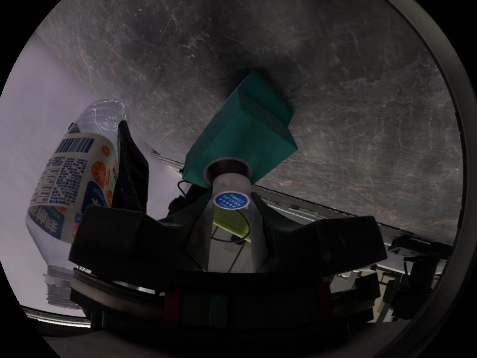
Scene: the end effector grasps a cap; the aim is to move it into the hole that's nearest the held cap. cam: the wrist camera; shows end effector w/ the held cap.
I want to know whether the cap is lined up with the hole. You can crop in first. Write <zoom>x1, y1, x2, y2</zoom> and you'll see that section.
<zoom>180, 150, 280, 250</zoom>
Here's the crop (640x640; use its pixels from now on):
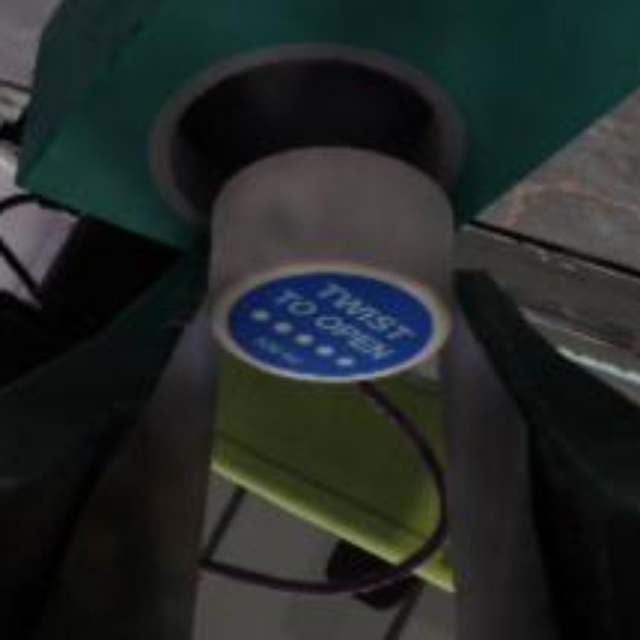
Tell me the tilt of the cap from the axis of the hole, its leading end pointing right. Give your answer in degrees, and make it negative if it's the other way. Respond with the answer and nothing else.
4
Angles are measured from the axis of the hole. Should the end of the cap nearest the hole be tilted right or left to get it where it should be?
left
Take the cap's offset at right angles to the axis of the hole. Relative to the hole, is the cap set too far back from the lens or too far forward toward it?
Too far back from the lens, 10.9 mm.
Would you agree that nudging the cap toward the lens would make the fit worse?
No
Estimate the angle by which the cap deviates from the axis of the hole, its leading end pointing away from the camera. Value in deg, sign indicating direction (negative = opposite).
-2
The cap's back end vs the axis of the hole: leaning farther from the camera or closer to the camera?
farther
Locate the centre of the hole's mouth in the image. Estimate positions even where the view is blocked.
(307, 159)
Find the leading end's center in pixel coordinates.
(332, 222)
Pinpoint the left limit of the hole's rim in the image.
(169, 167)
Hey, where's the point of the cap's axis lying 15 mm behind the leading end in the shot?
(330, 324)
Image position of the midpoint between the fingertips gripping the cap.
(335, 235)
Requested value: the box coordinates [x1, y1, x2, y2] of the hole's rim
[168, 58, 444, 241]
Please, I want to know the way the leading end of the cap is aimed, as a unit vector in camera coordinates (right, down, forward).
[0.00, -0.80, 0.60]
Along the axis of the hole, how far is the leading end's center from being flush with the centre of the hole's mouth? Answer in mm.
1.5 mm
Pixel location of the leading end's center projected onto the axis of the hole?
(307, 168)
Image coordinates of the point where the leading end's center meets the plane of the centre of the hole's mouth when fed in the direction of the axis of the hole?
(332, 213)
